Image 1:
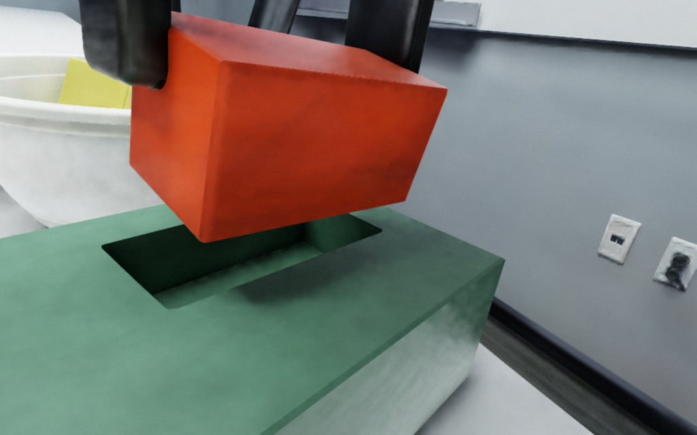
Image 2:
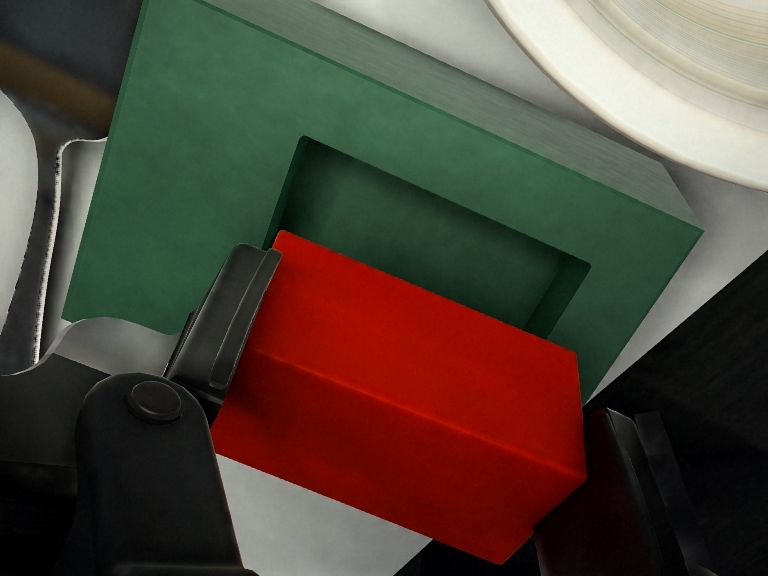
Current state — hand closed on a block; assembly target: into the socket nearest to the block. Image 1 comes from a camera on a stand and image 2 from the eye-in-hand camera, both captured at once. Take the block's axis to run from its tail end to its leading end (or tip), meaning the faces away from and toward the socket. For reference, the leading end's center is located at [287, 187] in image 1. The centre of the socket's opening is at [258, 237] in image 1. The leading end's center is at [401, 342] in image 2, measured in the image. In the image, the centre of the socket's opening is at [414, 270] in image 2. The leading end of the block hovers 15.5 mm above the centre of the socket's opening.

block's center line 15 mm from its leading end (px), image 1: [303, 125]
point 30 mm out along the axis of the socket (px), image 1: [262, 116]
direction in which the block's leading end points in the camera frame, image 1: [-0.30, 0.83, 0.48]
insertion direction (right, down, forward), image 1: [-0.11, 0.90, 0.41]
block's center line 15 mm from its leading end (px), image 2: [391, 400]
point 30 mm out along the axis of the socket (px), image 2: [399, 347]
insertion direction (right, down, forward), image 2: [0.12, -0.45, 0.89]
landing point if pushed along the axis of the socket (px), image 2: [409, 303]
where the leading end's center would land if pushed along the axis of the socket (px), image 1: [284, 246]
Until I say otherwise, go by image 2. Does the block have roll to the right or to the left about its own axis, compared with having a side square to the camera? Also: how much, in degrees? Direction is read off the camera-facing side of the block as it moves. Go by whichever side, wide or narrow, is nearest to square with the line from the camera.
16 degrees right
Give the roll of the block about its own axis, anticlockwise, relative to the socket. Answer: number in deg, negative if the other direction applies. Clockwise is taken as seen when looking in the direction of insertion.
-1
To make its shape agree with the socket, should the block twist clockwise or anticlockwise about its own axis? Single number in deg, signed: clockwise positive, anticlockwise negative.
-1
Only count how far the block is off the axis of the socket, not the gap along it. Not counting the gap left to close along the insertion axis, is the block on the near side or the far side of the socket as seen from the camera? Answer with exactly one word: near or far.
far
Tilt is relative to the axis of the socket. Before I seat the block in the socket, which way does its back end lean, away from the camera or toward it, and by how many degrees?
Away from the camera, by 12 degrees.
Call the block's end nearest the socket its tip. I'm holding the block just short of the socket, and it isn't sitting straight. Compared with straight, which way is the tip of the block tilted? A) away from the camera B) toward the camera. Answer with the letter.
B
